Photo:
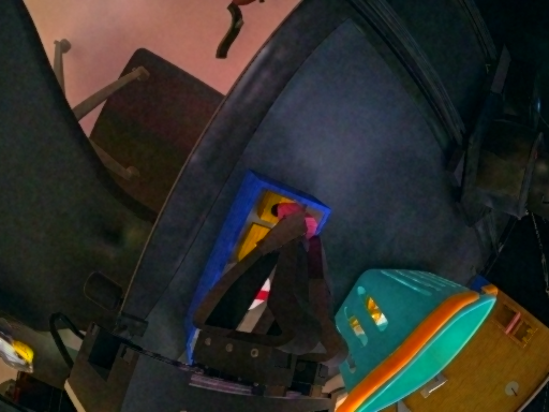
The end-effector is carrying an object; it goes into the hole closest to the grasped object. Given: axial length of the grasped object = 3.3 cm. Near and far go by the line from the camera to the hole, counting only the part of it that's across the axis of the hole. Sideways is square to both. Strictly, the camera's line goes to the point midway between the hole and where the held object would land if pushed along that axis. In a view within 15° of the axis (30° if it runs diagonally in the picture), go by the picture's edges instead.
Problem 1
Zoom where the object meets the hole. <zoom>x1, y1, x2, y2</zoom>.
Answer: <zoom>220, 160, 330, 270</zoom>
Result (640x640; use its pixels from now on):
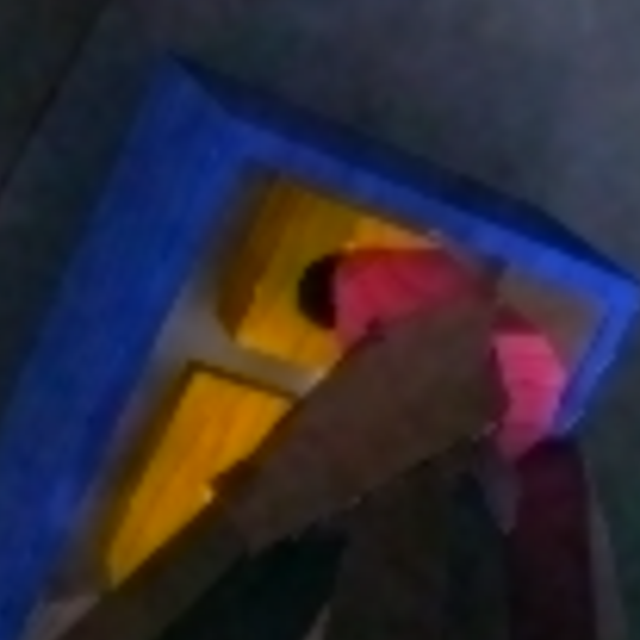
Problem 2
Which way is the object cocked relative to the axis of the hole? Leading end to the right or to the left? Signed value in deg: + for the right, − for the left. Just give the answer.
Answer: -2
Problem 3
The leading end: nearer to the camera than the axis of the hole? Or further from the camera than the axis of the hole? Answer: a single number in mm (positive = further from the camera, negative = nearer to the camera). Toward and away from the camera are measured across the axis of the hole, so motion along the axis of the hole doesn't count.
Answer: -5.2
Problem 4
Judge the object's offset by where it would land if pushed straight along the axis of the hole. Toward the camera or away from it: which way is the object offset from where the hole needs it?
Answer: Toward
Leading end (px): (361, 274)
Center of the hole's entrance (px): (339, 293)
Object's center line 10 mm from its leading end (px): (397, 310)
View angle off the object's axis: 36°
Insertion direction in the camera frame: [-0.33, -0.38, 0.87]
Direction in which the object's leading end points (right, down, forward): [-0.40, -0.41, 0.82]
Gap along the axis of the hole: 8.7 mm
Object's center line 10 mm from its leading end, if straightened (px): (391, 307)
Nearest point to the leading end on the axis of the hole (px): (363, 320)
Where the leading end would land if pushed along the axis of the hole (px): (337, 249)
